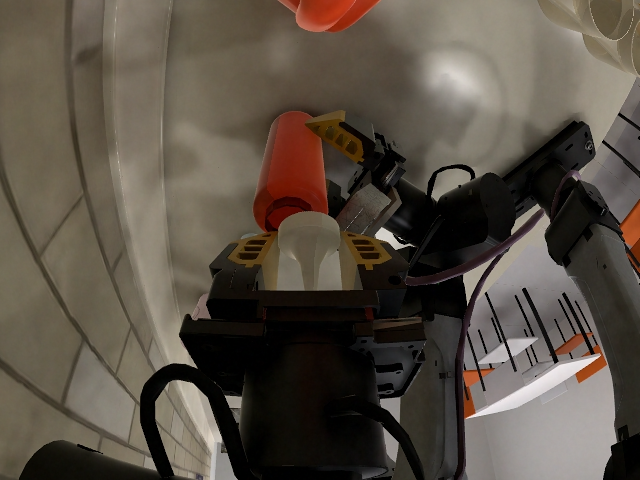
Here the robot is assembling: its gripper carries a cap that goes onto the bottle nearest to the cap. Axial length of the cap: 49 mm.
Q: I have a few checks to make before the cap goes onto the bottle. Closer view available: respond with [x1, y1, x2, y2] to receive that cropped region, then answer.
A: [230, 170, 390, 330]
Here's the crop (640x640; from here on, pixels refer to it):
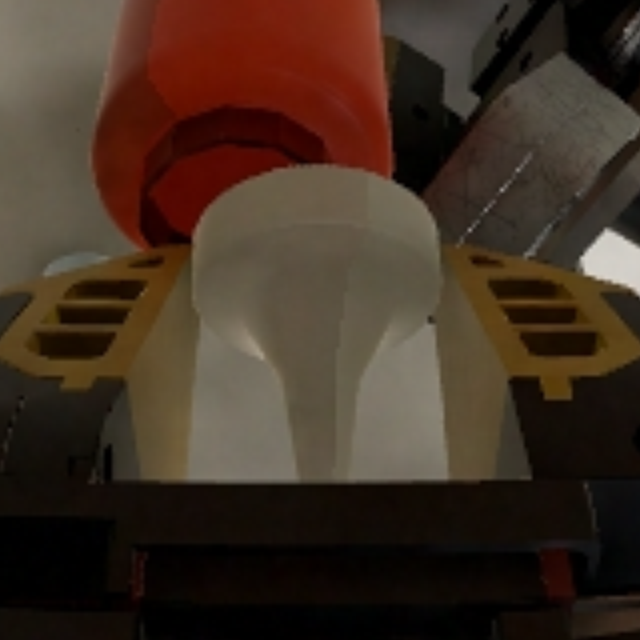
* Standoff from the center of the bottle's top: 5.3 mm
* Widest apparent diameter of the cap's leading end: 243 px
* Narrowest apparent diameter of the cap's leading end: 147 px
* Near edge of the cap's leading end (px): x=321, y=160
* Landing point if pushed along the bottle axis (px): x=315, y=219
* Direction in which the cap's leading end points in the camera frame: [-0.05, -0.82, 0.58]
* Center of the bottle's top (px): x=238, y=219
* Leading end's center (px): x=315, y=240
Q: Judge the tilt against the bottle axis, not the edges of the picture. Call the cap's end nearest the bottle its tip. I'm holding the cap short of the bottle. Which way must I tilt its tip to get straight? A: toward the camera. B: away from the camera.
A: B
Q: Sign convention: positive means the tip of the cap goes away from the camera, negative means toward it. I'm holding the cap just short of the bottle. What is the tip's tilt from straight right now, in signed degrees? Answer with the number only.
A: -11
